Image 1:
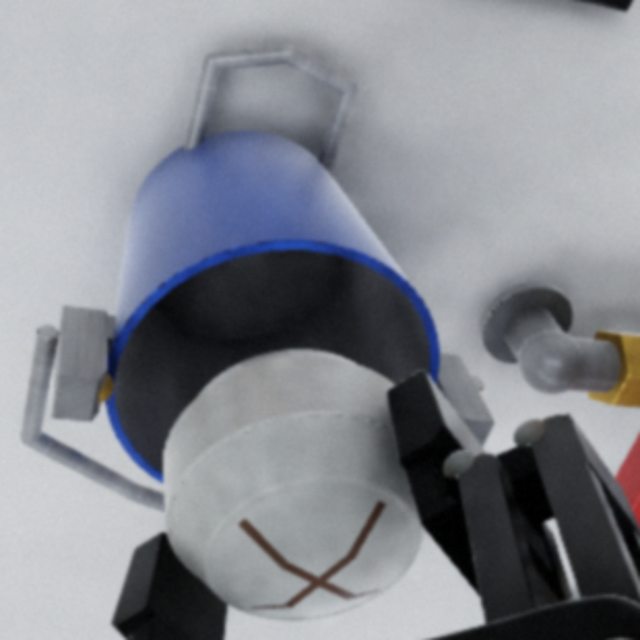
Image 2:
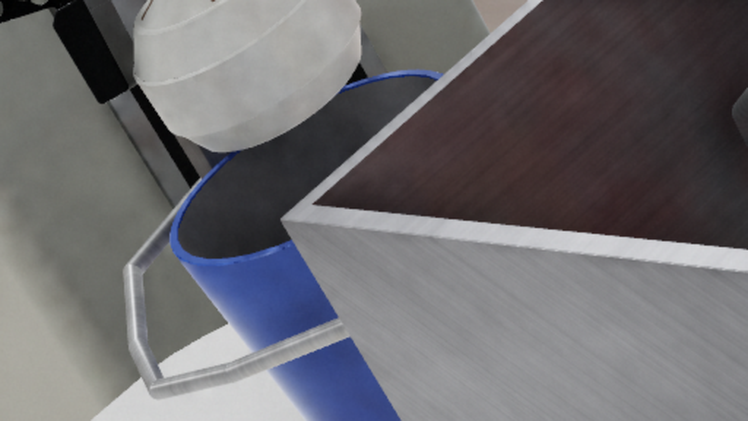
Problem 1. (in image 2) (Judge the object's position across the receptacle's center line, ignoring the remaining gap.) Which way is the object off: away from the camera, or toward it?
away
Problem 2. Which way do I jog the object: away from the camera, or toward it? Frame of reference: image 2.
toward
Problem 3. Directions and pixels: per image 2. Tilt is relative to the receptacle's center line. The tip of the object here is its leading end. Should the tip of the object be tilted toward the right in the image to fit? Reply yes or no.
no
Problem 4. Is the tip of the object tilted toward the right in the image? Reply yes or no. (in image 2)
yes
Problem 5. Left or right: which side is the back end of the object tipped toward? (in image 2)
Left
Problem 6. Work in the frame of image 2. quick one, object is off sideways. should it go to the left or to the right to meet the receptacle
to the left
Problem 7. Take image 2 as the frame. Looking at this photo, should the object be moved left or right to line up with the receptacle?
It should be moved left.
